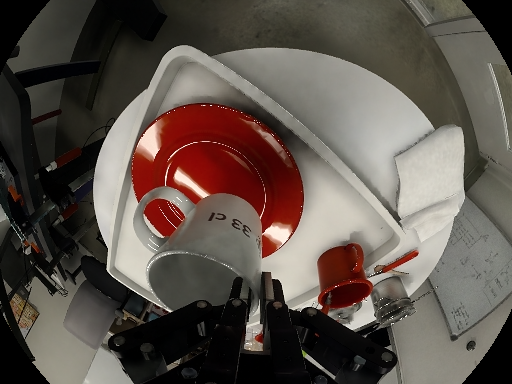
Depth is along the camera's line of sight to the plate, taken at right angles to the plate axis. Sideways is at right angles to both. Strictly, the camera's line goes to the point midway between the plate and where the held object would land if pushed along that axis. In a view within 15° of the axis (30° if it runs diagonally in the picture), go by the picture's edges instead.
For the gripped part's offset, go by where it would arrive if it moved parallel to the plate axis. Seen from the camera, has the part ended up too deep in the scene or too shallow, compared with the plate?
Too shallow
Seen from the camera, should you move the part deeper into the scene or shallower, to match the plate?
Deeper
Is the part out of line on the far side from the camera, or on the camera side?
On the camera side, 25 mm.
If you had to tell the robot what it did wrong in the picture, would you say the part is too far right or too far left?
I'd say it's too far right.
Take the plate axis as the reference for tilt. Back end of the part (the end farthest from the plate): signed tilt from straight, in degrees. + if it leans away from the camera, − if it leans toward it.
-11°
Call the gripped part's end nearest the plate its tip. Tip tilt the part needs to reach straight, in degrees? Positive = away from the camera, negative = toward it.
-11°
